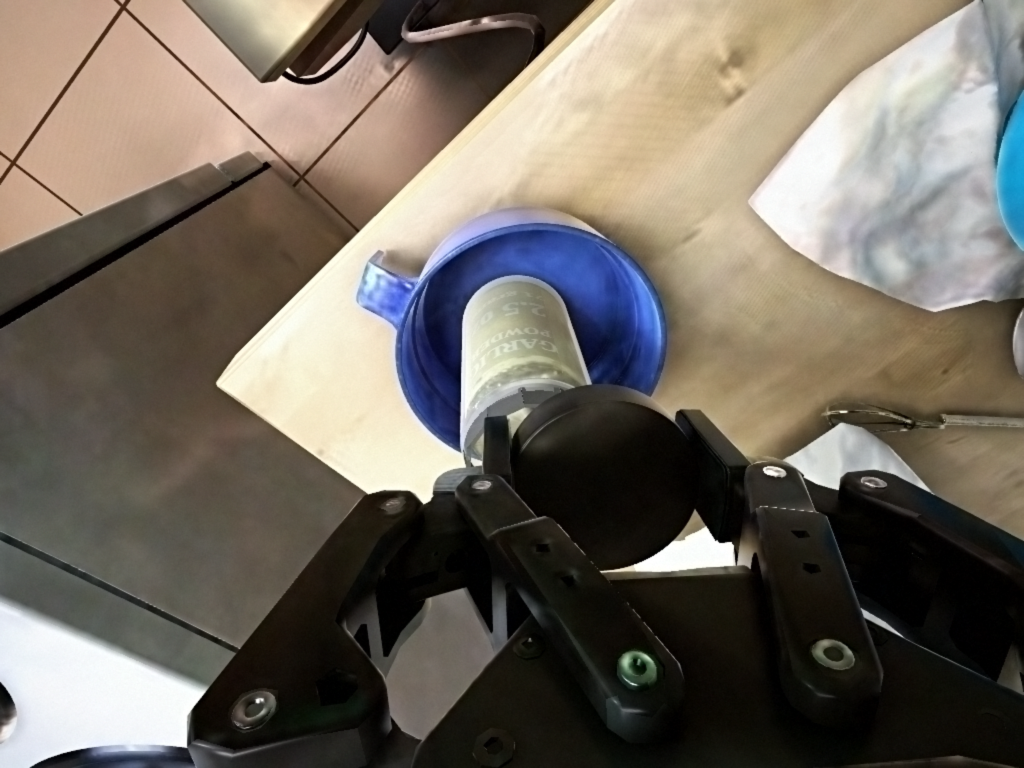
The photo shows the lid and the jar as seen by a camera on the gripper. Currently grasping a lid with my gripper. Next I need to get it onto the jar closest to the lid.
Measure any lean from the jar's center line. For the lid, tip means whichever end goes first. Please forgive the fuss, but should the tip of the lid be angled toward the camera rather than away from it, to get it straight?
Yes
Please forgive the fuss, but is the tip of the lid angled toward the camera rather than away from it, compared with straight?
No
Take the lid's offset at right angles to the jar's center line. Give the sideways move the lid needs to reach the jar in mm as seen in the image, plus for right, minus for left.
-16.6 mm
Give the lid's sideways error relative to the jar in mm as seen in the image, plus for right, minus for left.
+16.6 mm
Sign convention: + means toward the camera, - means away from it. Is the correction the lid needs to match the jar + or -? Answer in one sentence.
The correction is -.
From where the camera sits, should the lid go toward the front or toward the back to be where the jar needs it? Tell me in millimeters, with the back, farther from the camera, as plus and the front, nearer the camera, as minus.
+5.5 mm
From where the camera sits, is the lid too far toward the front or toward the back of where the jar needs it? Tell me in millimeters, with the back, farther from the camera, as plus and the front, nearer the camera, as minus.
-5.5 mm
